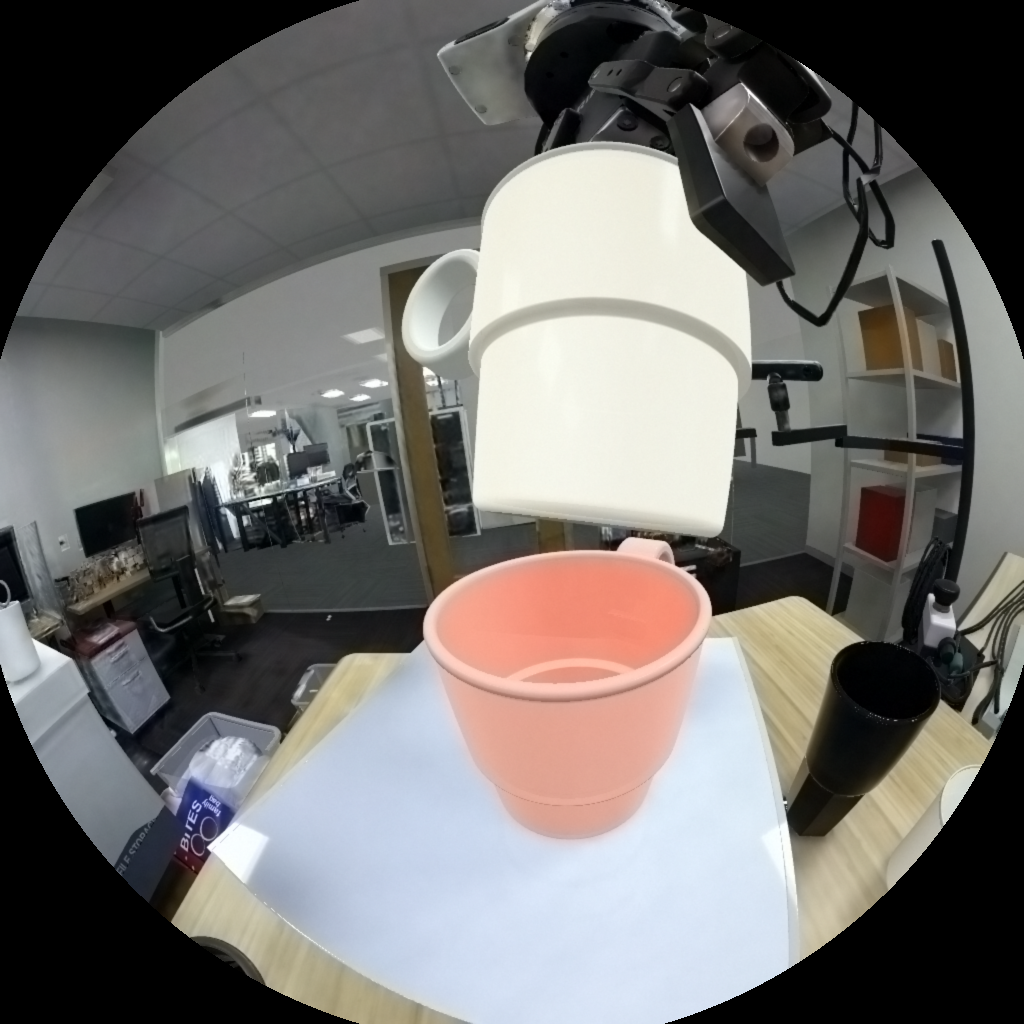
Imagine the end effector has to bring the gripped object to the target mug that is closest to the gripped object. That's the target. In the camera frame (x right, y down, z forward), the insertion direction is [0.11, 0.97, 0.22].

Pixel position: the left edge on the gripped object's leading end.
(476, 510)

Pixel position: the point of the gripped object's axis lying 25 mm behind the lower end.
(608, 398)

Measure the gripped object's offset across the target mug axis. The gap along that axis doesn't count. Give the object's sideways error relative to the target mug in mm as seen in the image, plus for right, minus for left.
+7.1 mm

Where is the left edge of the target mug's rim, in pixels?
(441, 601)

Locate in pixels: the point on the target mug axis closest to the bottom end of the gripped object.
(560, 520)

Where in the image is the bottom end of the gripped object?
(596, 524)

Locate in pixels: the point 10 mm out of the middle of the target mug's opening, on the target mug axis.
(562, 554)

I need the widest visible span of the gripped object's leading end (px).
250

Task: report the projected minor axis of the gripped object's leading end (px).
4

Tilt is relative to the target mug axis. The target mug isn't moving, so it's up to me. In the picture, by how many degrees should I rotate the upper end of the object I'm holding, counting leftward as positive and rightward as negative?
11°

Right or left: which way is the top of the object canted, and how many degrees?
Right, 11 degrees

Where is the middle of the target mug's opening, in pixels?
(565, 597)

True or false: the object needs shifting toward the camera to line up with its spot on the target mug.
False

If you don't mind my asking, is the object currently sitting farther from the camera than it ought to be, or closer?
closer

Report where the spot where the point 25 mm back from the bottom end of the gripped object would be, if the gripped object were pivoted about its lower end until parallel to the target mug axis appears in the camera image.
(585, 390)

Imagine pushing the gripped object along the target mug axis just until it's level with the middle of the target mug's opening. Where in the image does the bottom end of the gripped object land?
(599, 606)

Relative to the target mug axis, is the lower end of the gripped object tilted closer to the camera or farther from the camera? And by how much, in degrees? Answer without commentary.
16 deg closer

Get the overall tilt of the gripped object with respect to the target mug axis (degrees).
19
